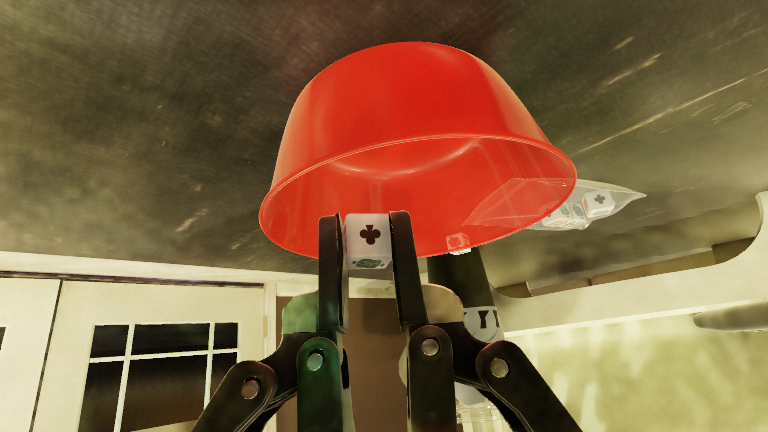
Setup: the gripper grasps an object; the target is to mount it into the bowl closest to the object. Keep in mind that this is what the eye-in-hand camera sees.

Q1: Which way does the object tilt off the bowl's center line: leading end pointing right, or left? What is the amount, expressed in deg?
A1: right, 2°
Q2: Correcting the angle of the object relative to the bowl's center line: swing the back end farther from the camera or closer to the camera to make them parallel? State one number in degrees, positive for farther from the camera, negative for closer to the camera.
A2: 2
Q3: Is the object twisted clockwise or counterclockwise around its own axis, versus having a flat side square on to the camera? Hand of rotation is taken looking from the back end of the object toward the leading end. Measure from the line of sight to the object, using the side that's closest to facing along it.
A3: clockwise
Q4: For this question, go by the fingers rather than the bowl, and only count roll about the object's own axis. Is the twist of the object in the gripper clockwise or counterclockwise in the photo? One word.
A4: clockwise
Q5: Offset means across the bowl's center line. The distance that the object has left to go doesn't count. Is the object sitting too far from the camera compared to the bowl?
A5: No
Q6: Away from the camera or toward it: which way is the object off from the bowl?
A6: toward
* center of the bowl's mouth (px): (415, 220)
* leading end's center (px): (365, 221)
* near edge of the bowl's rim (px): (419, 139)
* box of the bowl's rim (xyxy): [263, 136, 572, 260]
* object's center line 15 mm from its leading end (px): (368, 261)
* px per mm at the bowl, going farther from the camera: 0.9
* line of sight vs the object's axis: 68°
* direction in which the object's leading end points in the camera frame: [-0.08, -0.92, 0.38]
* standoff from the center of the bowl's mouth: 2.3 mm
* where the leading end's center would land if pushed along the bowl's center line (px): (365, 215)
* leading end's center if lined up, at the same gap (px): (416, 225)
